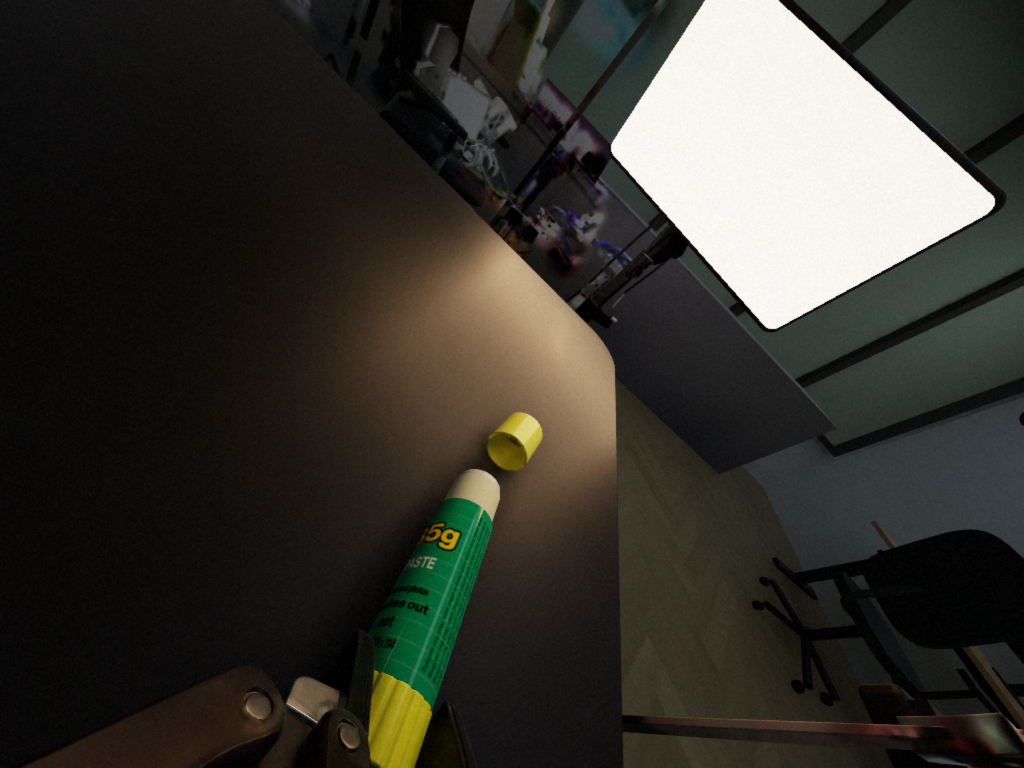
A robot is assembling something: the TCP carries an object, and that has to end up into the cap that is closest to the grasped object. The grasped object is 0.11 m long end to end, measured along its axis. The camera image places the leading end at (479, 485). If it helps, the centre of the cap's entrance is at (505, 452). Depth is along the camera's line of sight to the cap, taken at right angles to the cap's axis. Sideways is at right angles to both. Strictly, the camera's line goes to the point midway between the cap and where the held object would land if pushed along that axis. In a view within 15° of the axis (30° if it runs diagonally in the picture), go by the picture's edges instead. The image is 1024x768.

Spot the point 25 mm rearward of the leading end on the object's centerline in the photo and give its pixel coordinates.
(463, 521)

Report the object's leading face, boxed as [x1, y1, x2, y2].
[458, 468, 500, 502]

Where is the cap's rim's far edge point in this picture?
(496, 464)

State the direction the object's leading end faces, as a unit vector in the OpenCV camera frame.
[0.22, -0.43, 0.88]

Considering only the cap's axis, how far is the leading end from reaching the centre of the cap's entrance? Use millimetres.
34.9 mm

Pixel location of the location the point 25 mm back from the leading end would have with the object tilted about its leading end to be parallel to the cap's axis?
(453, 517)

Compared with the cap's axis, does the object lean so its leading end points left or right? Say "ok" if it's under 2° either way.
left

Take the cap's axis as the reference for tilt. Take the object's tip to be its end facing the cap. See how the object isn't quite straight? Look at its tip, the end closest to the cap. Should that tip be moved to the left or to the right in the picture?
Right
